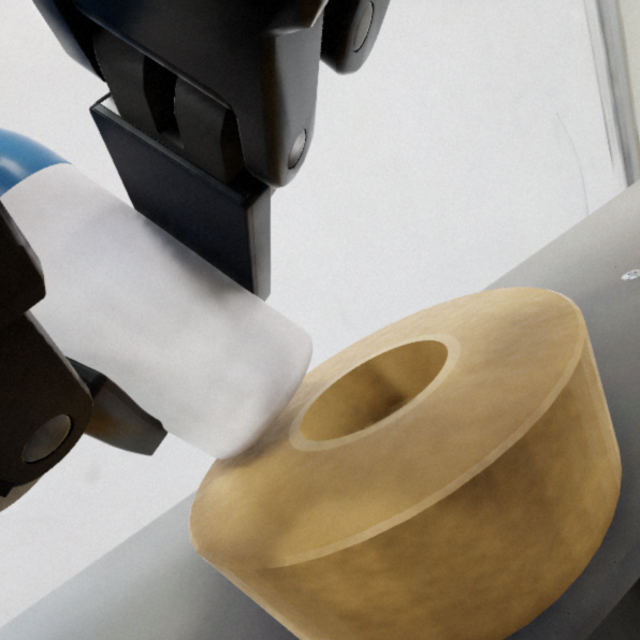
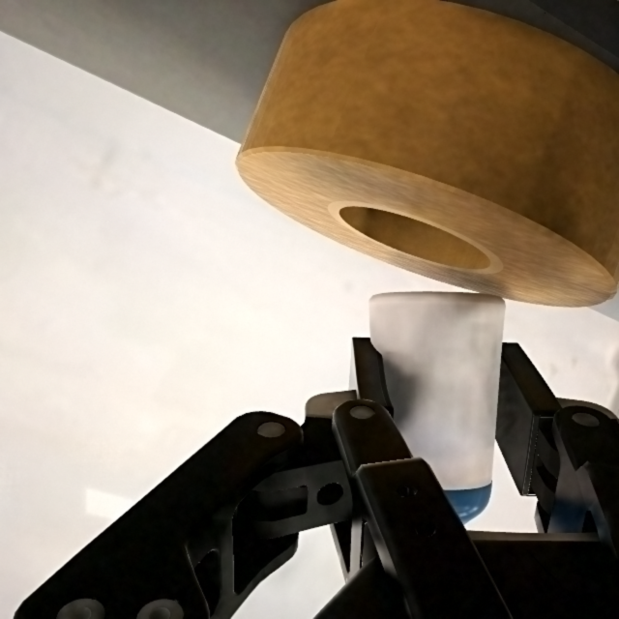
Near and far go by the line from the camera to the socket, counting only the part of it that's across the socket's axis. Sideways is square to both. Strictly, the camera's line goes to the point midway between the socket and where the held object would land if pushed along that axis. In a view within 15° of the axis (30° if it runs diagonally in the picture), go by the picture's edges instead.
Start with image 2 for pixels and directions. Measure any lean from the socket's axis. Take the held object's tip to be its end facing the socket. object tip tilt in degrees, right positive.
-19.3
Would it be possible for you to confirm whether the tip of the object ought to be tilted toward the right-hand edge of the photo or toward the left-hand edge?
It ought to be tilted toward the right-hand edge.
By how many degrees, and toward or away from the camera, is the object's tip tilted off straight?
3.9 degrees, toward the camera.
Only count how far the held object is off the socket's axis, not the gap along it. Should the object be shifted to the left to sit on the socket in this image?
Yes
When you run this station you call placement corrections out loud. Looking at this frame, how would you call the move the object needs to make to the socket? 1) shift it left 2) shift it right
1
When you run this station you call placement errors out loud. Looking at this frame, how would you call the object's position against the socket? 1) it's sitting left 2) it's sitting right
2
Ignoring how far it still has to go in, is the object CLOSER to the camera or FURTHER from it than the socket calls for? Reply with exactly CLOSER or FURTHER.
FURTHER
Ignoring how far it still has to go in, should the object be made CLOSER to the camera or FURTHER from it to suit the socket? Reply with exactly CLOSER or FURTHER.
CLOSER
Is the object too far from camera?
Yes
